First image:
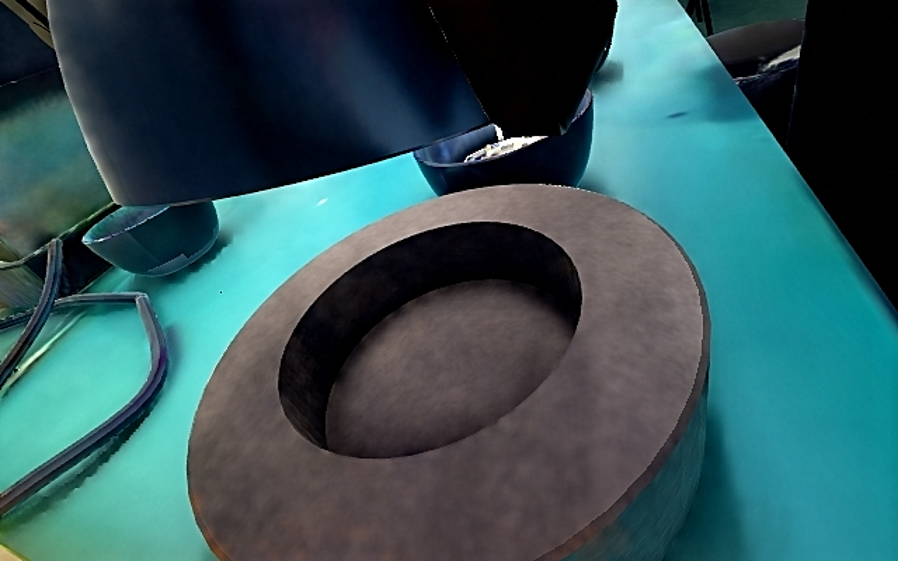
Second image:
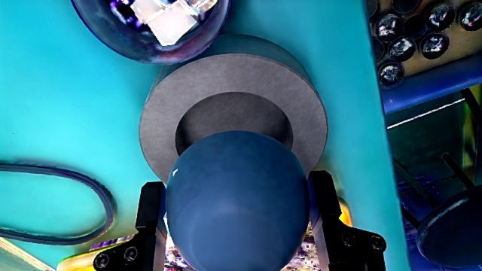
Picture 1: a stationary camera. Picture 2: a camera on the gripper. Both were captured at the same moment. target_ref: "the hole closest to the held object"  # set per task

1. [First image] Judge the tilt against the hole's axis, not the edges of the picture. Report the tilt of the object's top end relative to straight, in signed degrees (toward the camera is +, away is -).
-6.7°
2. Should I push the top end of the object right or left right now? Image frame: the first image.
Left
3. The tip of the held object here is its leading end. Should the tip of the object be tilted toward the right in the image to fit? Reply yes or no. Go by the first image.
yes
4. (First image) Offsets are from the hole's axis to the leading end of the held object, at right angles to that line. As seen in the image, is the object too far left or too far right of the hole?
Too far right
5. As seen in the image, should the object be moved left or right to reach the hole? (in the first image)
Left
